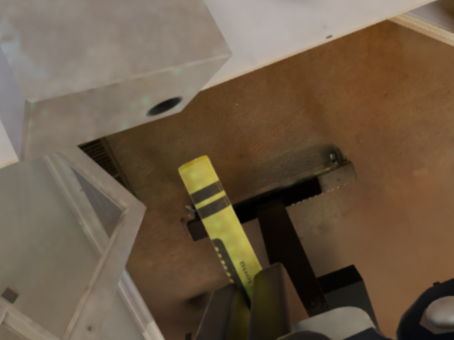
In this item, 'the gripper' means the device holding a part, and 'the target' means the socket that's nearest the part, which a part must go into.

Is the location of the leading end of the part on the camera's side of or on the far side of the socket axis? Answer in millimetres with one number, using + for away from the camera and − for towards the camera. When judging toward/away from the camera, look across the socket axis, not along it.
-3
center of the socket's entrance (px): (164, 106)
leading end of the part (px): (192, 161)
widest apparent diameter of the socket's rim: 35 px
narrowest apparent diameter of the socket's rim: 9 px
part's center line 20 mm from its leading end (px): (227, 234)
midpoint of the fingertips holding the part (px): (266, 315)
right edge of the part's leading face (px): (206, 154)
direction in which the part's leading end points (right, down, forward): [-0.44, -0.89, 0.10]
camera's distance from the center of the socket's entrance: 9.6 cm
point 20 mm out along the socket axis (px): (199, 174)
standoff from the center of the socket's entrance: 17 mm
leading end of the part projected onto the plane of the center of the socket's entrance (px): (163, 104)
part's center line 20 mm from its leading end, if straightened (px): (229, 233)
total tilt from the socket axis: 1.7 degrees
